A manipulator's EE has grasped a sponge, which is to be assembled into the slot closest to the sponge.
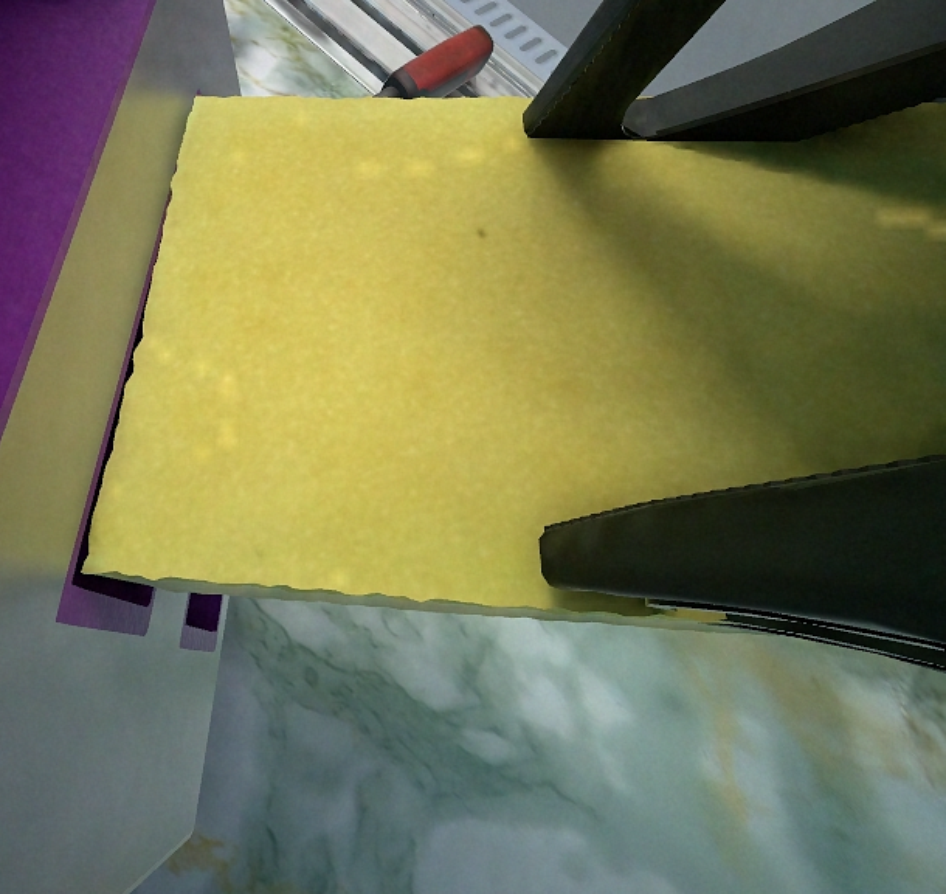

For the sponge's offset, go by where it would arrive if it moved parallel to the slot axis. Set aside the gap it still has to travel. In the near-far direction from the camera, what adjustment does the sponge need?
Move it farther from the camera.
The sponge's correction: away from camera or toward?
Away from the camera.
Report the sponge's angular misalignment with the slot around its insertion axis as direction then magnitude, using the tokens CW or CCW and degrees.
CCW 2.9
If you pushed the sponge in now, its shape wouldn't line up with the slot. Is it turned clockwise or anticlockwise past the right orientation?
It's turned anticlockwise past it.
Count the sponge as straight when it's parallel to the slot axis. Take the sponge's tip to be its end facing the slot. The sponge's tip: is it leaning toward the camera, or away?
away
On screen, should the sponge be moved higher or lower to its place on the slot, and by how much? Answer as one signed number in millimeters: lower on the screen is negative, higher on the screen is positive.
-1.6 mm
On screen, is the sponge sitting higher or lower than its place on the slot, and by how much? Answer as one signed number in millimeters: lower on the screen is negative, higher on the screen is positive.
+1.6 mm
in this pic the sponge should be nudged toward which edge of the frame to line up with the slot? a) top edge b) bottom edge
b
